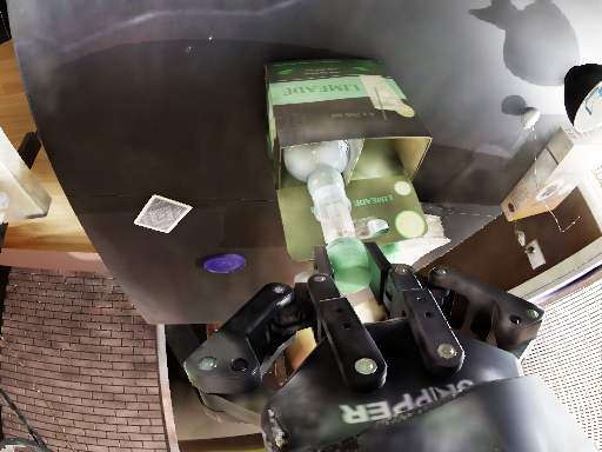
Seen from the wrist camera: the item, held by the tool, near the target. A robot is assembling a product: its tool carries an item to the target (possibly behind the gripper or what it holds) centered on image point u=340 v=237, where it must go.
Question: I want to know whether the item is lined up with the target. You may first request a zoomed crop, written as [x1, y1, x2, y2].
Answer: [280, 200, 400, 320]
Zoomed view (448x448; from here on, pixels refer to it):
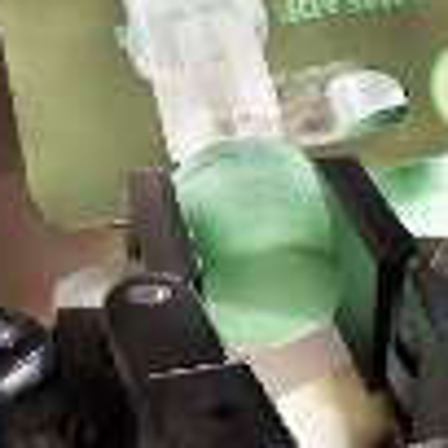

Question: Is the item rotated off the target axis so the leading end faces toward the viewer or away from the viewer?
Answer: away

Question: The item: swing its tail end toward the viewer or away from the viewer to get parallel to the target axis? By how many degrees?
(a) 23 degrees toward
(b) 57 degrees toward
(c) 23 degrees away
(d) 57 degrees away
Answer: c

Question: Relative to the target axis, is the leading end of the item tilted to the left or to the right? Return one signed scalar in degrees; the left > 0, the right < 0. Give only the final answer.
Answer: -1

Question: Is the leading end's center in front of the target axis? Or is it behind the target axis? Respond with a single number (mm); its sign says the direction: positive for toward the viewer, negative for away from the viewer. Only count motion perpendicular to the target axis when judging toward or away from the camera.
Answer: 1.7

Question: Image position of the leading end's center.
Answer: (239, 194)

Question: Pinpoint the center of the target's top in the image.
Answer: (225, 139)

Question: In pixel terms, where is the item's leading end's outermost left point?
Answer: (165, 213)

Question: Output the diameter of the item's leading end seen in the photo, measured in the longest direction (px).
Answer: 153

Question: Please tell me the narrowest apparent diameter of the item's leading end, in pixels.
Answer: 106

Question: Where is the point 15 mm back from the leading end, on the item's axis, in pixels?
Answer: (256, 263)

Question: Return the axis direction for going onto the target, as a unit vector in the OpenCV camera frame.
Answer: [-0.18, -0.87, 0.47]

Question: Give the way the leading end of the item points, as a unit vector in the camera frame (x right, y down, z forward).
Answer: [-0.07, -0.64, 0.77]

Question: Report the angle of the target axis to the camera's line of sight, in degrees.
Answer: 66

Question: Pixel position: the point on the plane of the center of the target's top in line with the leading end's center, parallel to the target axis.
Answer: (223, 135)
